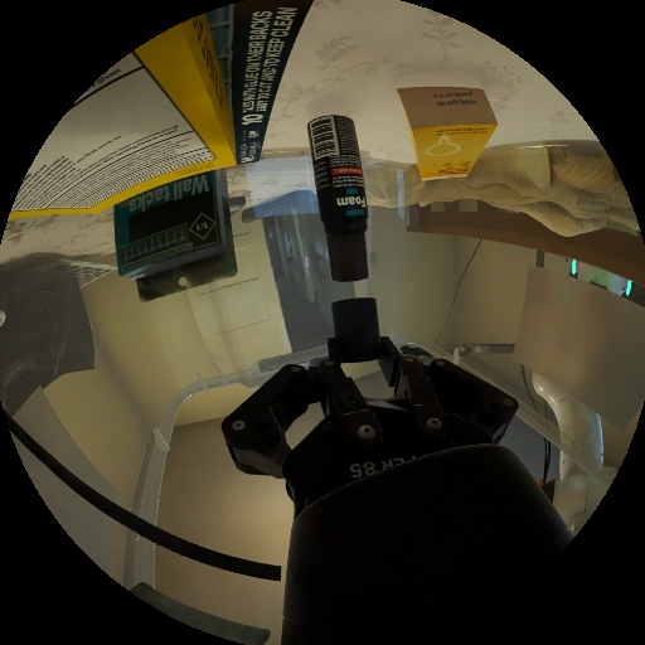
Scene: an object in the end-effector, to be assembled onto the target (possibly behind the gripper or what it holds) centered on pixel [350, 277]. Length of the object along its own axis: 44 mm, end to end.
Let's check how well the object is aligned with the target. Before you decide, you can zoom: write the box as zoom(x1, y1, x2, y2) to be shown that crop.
zoom(280, 230, 420, 370)
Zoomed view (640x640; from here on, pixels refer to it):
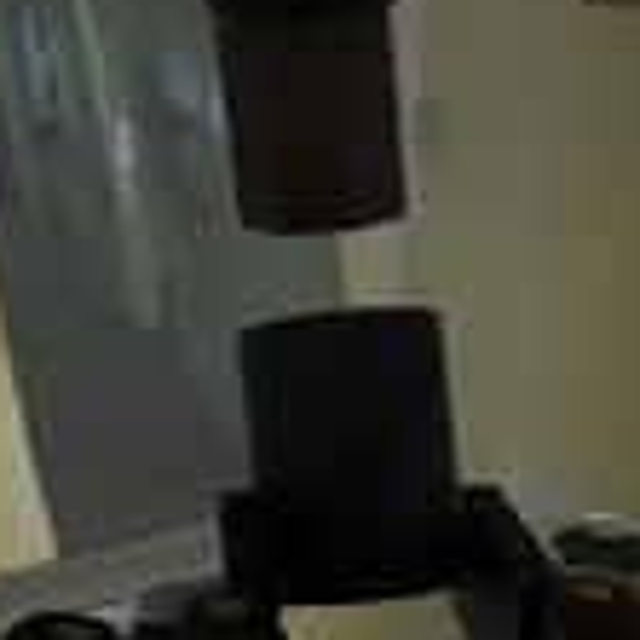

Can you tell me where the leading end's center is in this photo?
(337, 326)

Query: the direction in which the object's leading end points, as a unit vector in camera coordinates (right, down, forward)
[-0.10, -0.99, 0.07]

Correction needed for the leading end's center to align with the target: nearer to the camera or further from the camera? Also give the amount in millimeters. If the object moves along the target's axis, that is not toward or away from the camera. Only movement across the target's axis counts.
Unclear from this view: somewhere between 0.0 mm and 18.0 mm further. I'd look again from closer, or from another side.

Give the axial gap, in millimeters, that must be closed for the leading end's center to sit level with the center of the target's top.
17.7 mm

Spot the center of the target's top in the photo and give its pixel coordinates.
(326, 214)

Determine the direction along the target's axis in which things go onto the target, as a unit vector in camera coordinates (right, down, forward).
[-0.13, -0.91, -0.40]

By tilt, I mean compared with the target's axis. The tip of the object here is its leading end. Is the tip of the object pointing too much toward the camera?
No

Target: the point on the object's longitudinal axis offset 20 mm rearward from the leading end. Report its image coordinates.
(350, 447)

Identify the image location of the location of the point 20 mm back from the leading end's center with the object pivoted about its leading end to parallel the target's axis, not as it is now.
(346, 436)

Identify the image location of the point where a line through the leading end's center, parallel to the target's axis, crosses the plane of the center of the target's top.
(327, 222)
